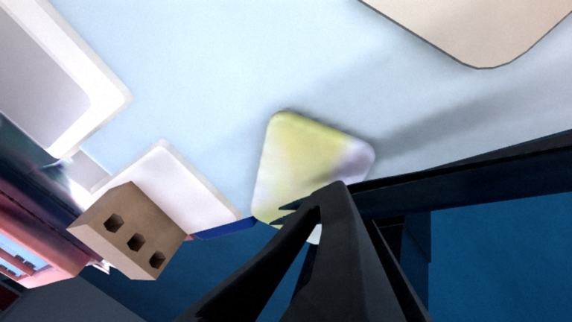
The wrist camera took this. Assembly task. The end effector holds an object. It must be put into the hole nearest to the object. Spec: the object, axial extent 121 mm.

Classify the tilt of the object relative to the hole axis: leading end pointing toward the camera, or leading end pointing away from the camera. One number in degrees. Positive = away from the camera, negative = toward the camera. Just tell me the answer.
12

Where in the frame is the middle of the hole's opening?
(136, 242)

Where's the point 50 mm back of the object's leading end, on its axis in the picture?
(358, 202)

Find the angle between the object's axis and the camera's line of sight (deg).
38 deg

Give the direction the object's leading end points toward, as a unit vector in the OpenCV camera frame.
[-0.64, 0.24, 0.73]

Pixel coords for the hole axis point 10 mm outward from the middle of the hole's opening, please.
(143, 241)

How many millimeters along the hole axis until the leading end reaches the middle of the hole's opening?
140.8 mm

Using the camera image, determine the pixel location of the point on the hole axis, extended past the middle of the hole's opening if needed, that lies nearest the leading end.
(276, 225)

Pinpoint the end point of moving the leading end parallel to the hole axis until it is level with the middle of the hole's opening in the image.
(136, 236)

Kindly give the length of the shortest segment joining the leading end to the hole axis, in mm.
4.6 mm
